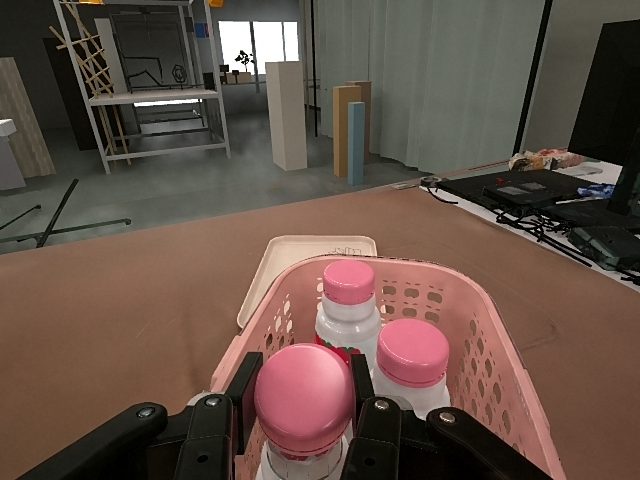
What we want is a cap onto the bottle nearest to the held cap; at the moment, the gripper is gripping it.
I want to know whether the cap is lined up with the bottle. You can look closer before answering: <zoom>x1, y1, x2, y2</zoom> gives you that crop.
<zoom>190, 280, 390, 480</zoom>
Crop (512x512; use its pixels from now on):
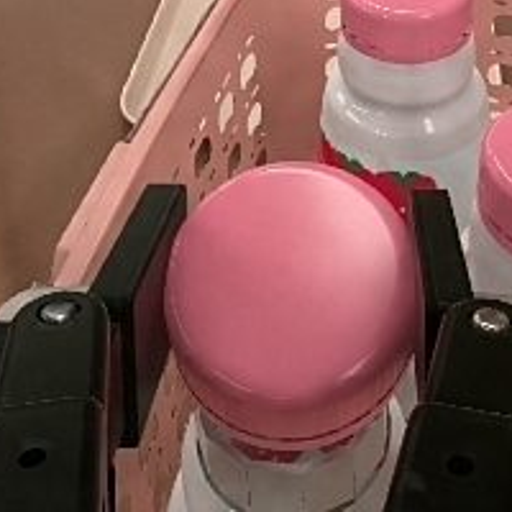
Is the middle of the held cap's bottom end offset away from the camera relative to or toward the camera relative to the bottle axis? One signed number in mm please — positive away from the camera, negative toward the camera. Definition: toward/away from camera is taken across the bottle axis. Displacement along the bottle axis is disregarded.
-1.6
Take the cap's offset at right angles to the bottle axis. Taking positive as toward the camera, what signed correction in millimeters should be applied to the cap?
-1.6 mm
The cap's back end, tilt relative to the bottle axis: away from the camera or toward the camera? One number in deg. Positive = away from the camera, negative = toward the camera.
-14
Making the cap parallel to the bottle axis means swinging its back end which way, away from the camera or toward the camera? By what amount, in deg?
away, 14°
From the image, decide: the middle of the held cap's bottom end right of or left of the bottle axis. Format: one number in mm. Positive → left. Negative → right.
-1.5
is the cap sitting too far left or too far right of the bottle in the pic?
too far right
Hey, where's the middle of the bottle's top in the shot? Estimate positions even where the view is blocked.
[290, 373]
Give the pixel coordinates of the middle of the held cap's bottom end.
[294, 315]
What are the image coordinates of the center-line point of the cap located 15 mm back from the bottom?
[291, 270]
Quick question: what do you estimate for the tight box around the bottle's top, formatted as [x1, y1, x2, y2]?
[191, 292, 386, 471]
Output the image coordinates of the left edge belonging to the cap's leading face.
[172, 329]
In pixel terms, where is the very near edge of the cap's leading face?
[305, 449]
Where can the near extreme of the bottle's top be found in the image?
[296, 472]
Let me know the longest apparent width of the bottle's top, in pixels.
199 px
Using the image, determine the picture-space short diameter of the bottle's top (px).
177 px
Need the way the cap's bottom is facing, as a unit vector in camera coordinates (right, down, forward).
[0.01, 0.76, 0.65]
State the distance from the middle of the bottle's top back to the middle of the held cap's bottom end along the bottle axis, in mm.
16.5 mm
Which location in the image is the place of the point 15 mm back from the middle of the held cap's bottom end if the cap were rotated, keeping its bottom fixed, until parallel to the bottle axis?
[290, 250]
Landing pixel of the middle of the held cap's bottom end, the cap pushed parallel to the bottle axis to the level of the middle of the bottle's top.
[299, 380]
